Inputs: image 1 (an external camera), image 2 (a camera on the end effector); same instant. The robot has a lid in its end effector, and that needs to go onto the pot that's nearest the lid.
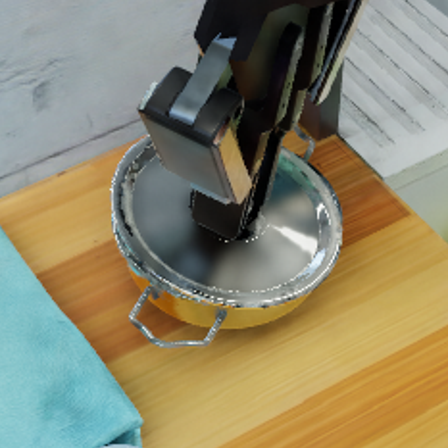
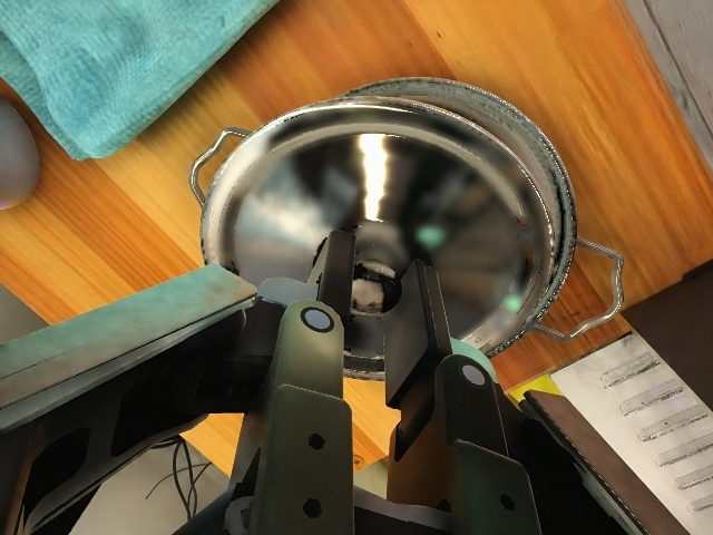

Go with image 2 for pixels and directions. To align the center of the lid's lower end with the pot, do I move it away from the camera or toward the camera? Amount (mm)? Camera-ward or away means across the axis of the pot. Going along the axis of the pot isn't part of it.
0 mm

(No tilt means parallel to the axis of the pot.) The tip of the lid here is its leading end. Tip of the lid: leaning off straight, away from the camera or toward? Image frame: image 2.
Toward

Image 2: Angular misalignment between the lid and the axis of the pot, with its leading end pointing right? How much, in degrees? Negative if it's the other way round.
1
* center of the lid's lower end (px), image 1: (226, 215)
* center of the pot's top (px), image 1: (227, 214)
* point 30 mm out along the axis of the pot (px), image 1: (229, 164)
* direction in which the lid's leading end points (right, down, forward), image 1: [-0.21, 0.56, 0.80]
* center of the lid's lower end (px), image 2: (372, 264)
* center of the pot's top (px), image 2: (410, 249)
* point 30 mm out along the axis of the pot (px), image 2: (412, 296)
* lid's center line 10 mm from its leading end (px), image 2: (369, 286)
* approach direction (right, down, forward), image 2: [0.08, -0.43, 0.90]
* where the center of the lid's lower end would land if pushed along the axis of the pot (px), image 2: (374, 248)
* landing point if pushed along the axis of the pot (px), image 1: (225, 234)
